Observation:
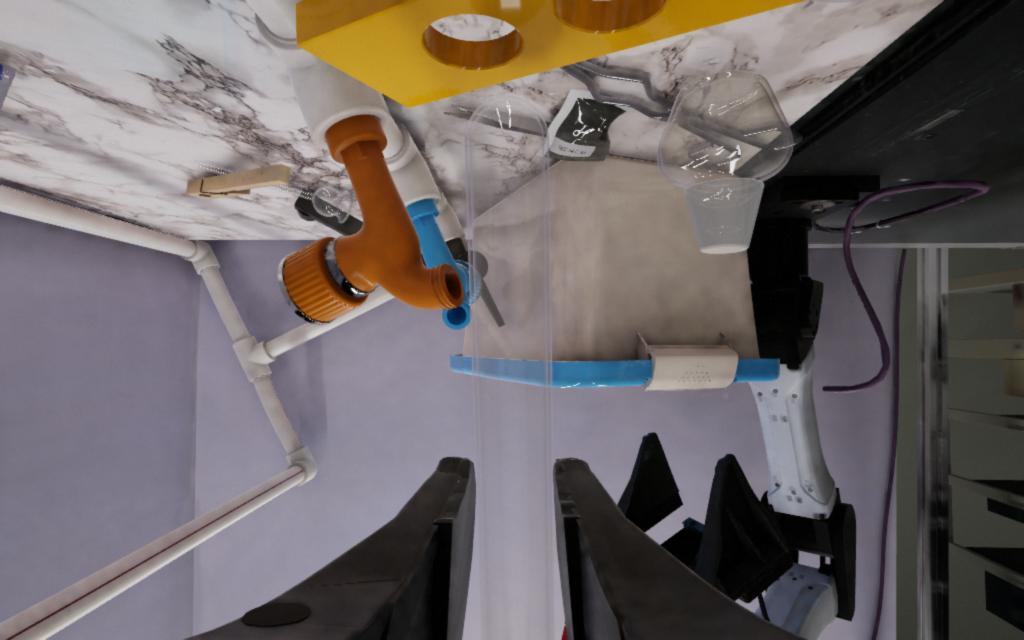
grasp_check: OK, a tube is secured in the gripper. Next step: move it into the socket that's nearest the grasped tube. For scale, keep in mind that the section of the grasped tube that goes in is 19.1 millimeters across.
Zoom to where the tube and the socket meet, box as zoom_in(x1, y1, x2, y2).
zoom_in(380, 0, 800, 420)
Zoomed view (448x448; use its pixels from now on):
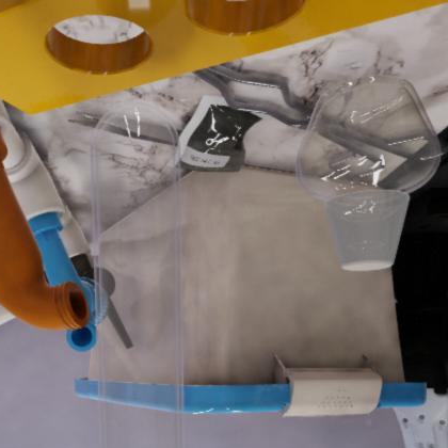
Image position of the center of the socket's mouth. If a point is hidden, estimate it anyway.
(99, 47)
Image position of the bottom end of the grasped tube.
(134, 103)
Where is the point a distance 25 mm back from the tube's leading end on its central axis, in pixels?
(137, 221)
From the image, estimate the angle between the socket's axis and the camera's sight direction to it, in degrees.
61
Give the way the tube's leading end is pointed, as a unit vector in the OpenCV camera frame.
[-0.02, -0.99, -0.14]
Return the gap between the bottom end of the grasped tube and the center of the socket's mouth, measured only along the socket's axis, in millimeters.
10
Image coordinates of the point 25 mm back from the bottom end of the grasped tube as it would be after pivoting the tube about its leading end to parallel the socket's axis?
(134, 218)
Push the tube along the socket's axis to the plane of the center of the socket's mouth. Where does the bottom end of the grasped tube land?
(134, 59)
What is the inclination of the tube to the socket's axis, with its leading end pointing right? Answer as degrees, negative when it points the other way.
-2
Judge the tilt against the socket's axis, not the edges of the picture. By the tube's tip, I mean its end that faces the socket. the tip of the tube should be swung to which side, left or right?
right
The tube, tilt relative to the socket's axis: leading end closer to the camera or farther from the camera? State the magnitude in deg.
11° closer
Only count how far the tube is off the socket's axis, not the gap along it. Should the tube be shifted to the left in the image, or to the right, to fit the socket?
It should be shifted to the left.
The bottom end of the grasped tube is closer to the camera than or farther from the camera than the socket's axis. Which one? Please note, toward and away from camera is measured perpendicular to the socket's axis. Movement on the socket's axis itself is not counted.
Farther
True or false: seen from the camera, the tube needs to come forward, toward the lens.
True
